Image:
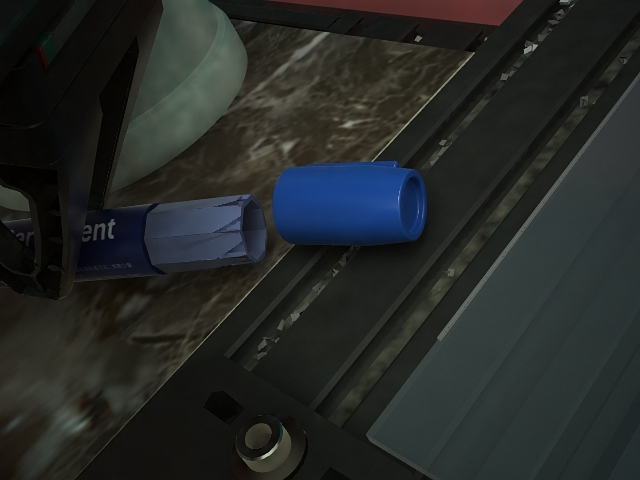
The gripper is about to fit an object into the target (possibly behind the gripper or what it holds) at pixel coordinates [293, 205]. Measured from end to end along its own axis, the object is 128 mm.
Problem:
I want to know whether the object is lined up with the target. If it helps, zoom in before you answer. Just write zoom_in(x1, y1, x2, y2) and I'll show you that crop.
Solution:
zoom_in(80, 60, 380, 360)
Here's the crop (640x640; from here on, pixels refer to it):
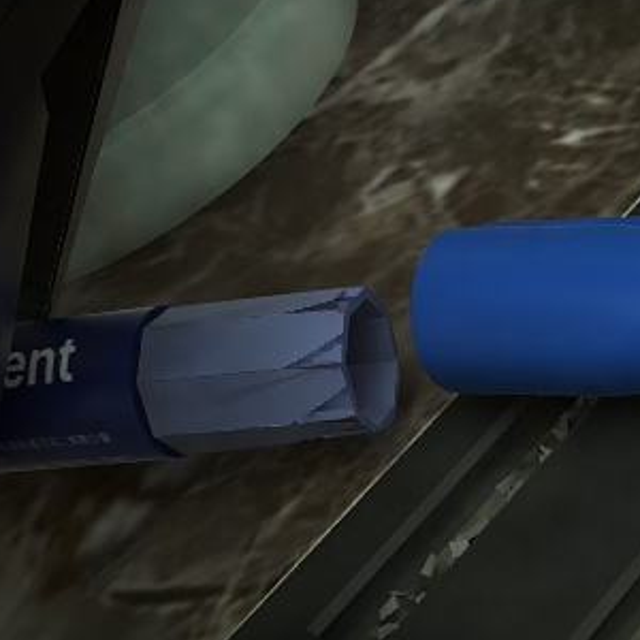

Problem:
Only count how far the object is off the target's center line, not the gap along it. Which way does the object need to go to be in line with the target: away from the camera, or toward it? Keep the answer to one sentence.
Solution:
It needs to go away from the camera.

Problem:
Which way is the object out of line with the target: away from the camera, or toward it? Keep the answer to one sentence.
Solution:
It is out of line toward the camera.
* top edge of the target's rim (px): (455, 233)
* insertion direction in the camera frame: [0.87, 0.02, -0.50]
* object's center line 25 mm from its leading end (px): (192, 379)

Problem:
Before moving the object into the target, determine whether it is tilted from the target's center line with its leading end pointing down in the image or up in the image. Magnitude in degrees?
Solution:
6° up

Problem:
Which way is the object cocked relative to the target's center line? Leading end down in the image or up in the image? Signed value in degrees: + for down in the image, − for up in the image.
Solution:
-6
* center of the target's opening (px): (454, 310)

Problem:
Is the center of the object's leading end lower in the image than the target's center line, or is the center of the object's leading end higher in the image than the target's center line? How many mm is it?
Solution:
6.3 mm lower
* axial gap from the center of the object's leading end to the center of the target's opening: 5.5 mm
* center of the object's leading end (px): (372, 361)
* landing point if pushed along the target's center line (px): (410, 361)
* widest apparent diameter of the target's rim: 151 px
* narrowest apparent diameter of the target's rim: 80 px

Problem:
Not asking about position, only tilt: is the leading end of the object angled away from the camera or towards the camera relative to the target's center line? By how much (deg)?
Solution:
12° away

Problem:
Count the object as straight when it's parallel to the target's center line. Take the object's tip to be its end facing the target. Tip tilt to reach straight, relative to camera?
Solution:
12° toward the camera.
